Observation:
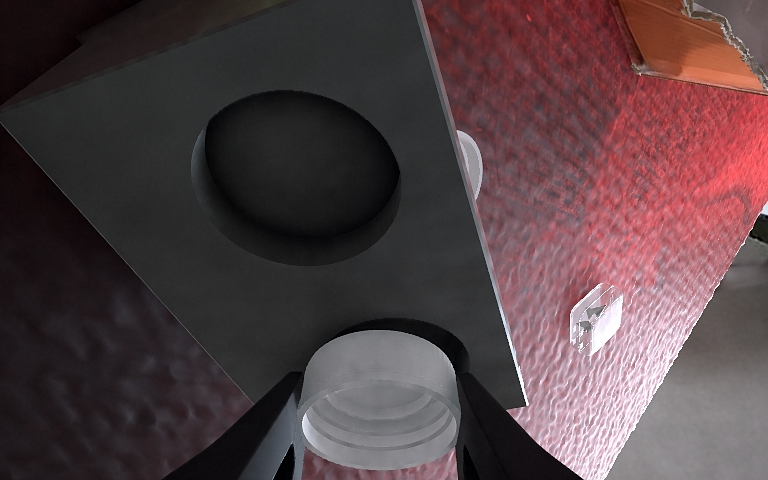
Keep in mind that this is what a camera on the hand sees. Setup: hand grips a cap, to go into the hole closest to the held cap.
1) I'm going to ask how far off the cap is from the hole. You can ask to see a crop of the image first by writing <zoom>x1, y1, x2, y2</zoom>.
<zoom>200, 190, 490, 480</zoom>
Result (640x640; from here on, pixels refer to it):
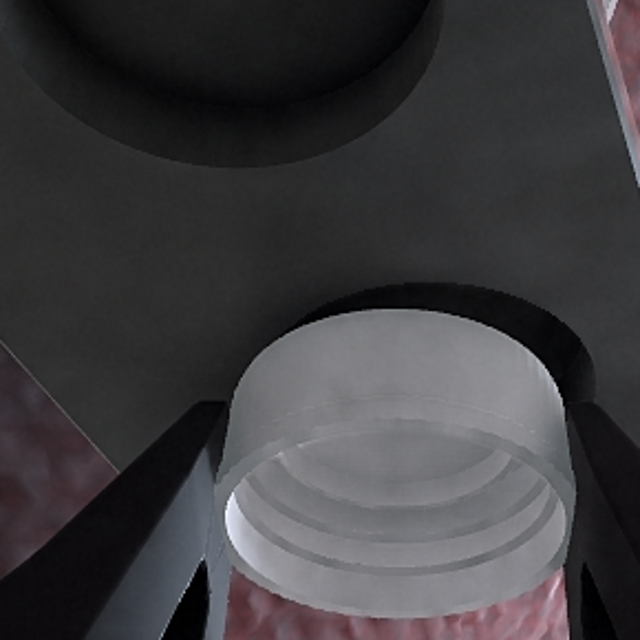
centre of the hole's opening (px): (428, 394)
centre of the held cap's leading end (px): (398, 406)
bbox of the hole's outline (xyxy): [260, 282, 595, 485]
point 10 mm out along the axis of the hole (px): (429, 480)
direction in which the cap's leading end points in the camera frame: [0.01, -0.64, 0.77]
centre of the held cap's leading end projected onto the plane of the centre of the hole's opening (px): (398, 392)
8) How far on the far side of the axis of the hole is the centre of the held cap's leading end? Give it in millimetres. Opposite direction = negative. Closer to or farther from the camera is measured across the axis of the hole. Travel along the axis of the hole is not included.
0
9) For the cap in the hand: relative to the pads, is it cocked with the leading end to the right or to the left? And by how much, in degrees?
0.0°
